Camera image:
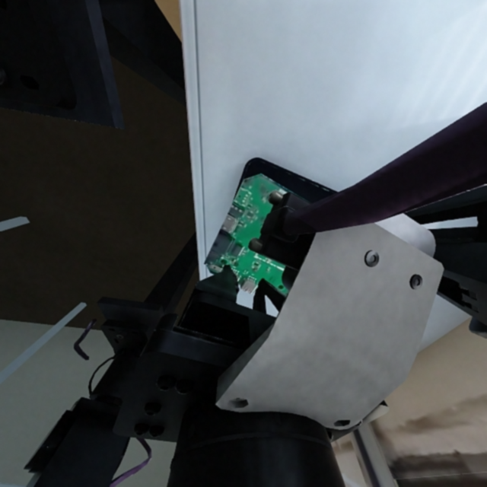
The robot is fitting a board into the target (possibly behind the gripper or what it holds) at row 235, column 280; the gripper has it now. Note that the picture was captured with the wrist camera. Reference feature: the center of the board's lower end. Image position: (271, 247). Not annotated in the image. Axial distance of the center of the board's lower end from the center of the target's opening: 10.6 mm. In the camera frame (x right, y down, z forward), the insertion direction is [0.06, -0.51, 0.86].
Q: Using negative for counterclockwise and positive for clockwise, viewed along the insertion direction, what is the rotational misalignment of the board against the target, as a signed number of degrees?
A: +7°

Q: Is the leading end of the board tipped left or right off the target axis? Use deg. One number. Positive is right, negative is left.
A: -7

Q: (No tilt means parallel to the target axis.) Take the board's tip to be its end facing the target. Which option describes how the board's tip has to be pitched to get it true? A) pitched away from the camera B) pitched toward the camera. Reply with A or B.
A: B

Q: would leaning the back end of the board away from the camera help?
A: yes

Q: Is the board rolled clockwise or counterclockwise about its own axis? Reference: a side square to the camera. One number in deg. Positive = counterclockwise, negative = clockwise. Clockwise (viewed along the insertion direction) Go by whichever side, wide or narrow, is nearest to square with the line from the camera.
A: 36

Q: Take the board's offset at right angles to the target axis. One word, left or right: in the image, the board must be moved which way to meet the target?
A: right

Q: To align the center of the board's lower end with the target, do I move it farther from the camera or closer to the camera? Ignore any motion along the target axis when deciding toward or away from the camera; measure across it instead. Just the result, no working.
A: closer

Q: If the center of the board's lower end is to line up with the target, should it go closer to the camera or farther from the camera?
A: closer

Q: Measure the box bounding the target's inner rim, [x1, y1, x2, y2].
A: [214, 155, 365, 286]

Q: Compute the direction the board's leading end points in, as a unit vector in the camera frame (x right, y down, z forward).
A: [-0.03, -0.39, 0.92]
